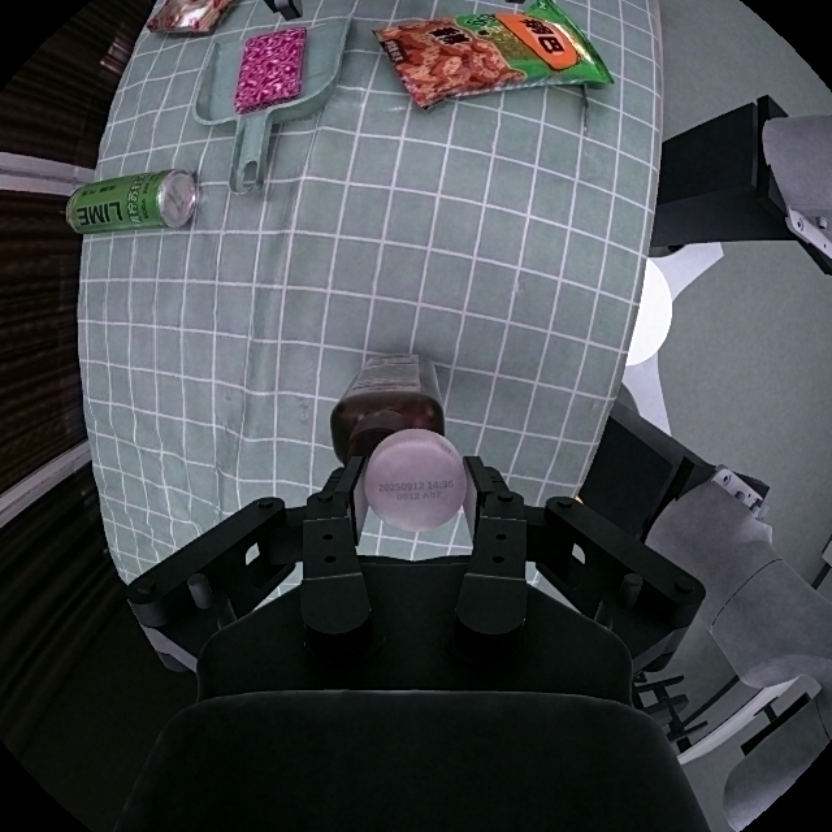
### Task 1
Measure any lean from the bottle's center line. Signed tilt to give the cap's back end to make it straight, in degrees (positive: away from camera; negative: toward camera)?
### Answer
+5.9°

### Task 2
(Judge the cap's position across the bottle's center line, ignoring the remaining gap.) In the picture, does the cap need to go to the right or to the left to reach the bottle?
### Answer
It needs to go to the left.

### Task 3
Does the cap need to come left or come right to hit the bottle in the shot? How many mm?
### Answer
Left, 16 mm
